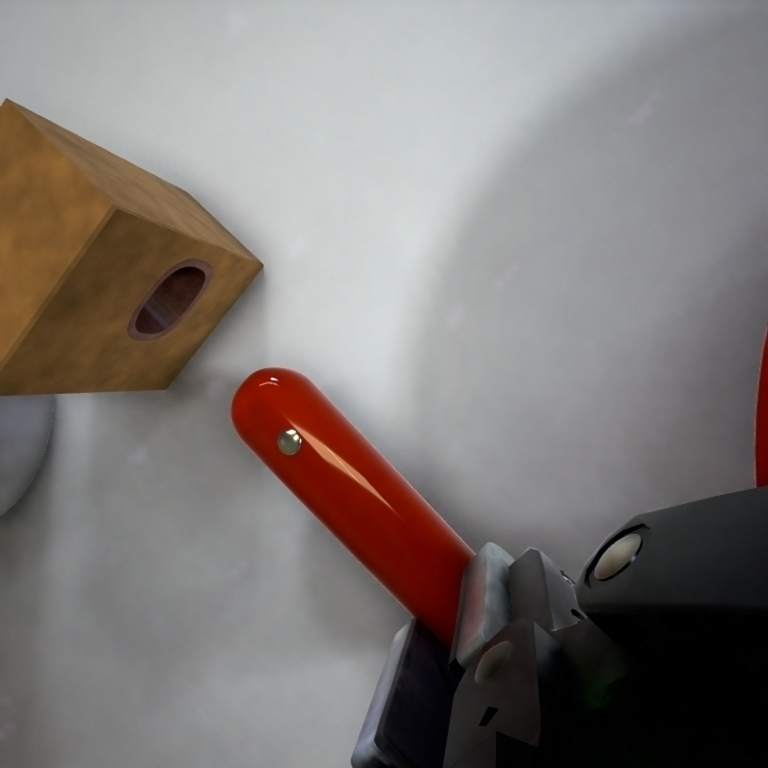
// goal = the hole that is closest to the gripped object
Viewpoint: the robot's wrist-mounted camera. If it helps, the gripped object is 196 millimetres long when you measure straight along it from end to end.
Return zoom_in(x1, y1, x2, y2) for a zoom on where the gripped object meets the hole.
zoom_in(30, 180, 490, 640)
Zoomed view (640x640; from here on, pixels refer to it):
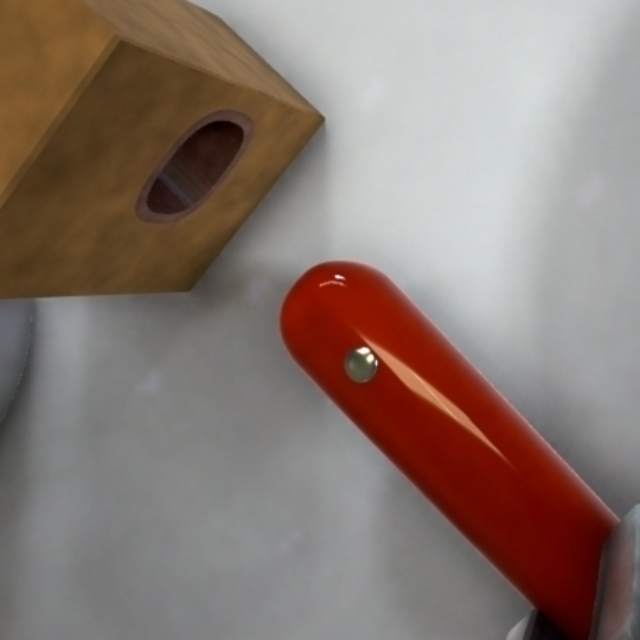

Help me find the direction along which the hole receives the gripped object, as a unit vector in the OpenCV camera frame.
[-0.71, -0.68, 0.18]

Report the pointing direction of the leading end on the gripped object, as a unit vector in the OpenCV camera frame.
[-0.71, -0.68, 0.19]

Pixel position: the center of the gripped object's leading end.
(303, 279)

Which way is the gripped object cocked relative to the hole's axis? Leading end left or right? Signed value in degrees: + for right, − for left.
1

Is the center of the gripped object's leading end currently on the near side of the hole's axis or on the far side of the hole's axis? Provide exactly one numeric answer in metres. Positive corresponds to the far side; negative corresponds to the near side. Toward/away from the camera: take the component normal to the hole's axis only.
-0.0041

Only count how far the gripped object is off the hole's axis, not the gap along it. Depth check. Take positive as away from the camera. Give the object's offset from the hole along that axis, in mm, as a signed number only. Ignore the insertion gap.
-4.1

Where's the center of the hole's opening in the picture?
(196, 168)

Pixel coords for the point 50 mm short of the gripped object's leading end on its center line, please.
(549, 533)

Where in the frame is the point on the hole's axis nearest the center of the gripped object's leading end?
(311, 284)

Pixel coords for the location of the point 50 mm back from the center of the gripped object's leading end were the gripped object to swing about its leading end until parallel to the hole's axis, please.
(552, 530)

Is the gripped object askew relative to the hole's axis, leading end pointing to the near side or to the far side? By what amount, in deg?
Far side, 1°

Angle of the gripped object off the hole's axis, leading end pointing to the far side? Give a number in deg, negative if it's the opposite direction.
1

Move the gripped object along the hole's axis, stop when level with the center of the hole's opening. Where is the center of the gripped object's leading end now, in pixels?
(185, 159)
